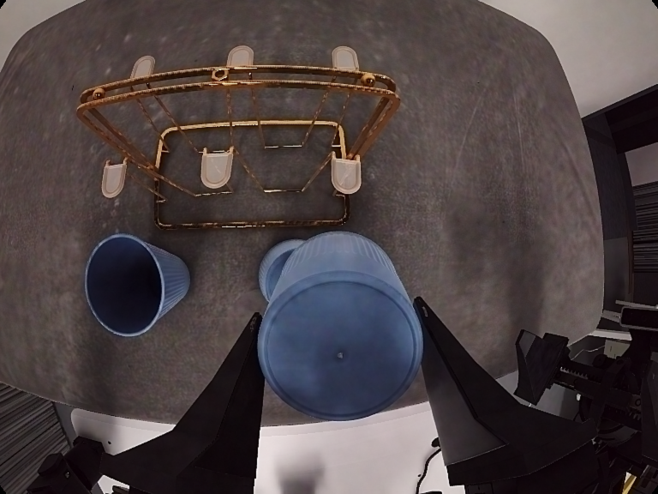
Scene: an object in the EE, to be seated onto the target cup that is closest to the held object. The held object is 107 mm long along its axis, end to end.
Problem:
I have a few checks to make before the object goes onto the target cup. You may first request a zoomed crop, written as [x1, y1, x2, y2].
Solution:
[180, 140, 470, 430]
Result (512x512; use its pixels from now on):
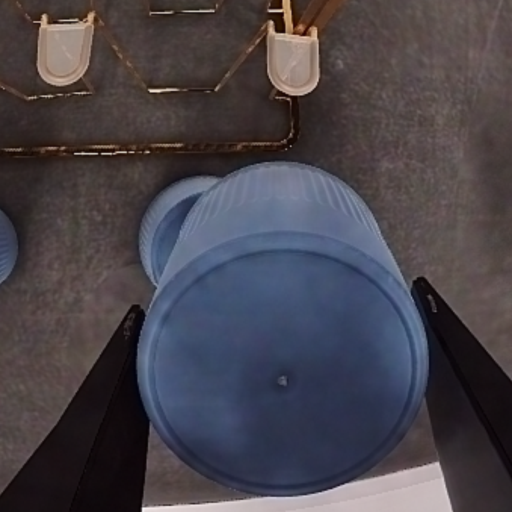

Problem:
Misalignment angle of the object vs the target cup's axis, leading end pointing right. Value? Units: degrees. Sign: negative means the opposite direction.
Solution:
11.1

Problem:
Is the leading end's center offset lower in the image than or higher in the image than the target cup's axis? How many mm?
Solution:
3.4 mm lower

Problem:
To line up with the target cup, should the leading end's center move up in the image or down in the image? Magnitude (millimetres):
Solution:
3.4 mm up

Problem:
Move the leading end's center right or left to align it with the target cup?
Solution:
left

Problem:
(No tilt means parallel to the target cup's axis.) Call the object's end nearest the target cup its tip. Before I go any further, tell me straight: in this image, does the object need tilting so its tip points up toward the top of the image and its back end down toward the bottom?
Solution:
No

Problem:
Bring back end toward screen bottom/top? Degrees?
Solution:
Toward screen top, 5.3°
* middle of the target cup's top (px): (217, 257)
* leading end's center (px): (280, 268)
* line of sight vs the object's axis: 11.7°
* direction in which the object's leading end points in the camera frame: [0.03, -0.04, 1.00]

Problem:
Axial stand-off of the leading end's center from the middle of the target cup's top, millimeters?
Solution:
Unclear from nearly end-on: roughly 7 to 29 mm. A side view would settle it.
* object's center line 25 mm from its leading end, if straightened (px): (294, 276)
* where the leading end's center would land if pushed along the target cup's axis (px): (272, 264)
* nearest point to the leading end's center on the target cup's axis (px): (220, 260)
